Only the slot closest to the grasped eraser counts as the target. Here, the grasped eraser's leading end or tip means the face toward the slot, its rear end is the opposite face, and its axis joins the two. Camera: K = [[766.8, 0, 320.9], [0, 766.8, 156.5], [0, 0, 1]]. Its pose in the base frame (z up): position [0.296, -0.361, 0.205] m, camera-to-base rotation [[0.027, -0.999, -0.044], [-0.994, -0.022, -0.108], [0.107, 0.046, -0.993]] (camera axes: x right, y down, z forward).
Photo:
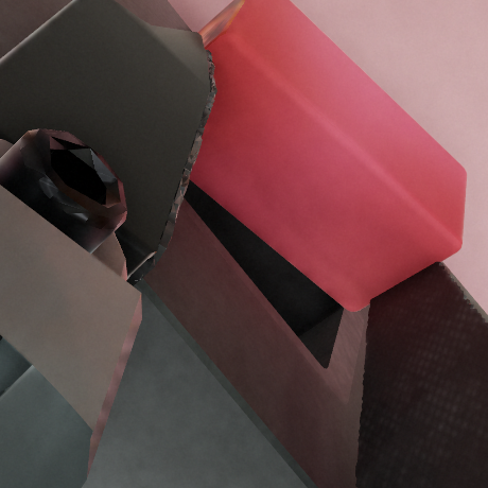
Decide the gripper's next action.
Tilt the grasped eraser's rear end 17° away from the camera, pivoting on its leading end. Twist it 15° clockwise, as seen from its rear end. Then guide it straight in.

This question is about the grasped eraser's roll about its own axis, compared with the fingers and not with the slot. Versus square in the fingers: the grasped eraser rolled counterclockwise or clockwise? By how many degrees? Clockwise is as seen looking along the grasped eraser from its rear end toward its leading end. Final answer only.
0°

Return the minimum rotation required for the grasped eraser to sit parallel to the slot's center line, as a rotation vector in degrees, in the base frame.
[14, 11, -2]

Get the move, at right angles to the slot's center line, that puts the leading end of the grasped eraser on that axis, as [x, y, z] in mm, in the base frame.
[-0.3, -0.3, -0.2]

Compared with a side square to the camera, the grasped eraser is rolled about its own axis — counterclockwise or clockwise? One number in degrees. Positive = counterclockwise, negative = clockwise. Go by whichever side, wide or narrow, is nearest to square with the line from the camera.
19

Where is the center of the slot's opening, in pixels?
(236, 209)

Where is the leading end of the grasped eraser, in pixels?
(257, 189)

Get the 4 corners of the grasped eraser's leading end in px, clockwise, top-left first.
(164, 61), (368, 239), (351, 318), (117, 125)

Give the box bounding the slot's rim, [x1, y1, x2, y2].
[97, 69, 345, 372]

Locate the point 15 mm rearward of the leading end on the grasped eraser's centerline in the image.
(333, 131)

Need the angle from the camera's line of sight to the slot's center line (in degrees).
67

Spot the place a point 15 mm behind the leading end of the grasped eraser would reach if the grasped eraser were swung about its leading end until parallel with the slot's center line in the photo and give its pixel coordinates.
(344, 124)

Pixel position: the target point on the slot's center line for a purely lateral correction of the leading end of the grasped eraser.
(260, 191)

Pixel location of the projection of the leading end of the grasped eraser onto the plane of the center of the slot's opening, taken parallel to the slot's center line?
(234, 207)
